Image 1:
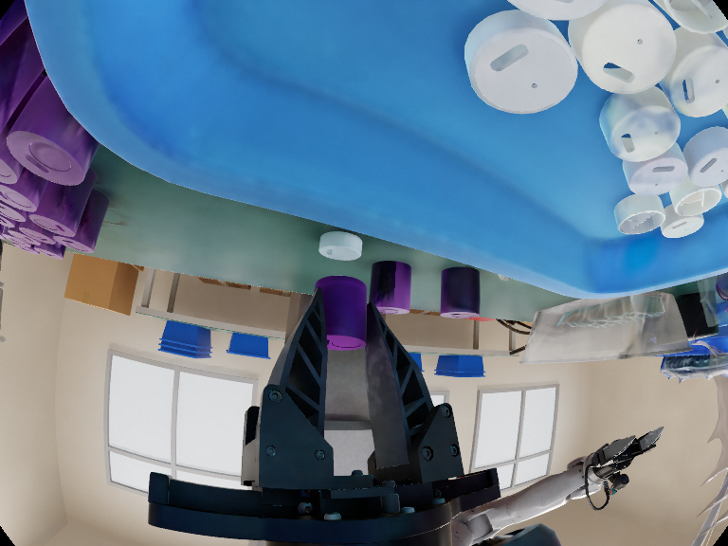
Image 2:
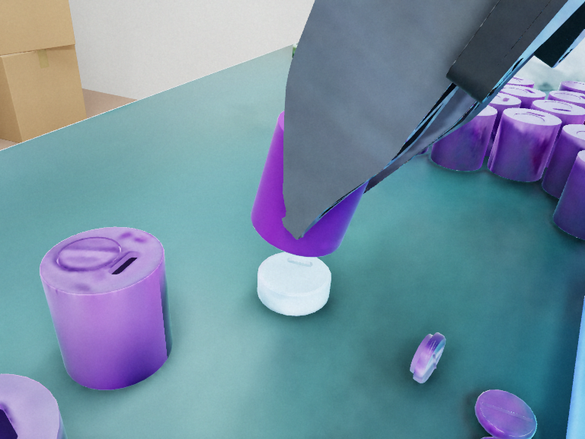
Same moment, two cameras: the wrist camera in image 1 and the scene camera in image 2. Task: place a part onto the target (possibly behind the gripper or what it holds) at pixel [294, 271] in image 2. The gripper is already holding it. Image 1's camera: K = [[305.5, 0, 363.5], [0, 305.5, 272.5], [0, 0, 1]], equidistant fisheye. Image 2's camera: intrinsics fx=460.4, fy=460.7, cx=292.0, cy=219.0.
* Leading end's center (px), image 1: [340, 287]
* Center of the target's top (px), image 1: [339, 253]
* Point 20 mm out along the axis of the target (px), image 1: [335, 290]
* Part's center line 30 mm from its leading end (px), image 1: [337, 343]
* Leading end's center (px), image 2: [296, 225]
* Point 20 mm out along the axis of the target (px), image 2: [299, 216]
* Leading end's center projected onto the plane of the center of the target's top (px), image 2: [292, 276]
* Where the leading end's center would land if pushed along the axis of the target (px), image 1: [344, 254]
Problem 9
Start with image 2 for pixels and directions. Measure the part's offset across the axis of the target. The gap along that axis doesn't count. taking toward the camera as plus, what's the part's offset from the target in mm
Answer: +2 mm
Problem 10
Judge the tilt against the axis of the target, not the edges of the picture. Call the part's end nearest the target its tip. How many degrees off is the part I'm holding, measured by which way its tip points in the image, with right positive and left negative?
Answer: -12.6°
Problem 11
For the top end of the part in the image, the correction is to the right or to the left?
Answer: left
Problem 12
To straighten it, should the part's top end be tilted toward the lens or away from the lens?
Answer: Away from the lens, 4.3 degrees.
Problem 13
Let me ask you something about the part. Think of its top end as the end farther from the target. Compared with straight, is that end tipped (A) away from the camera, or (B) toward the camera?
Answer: B
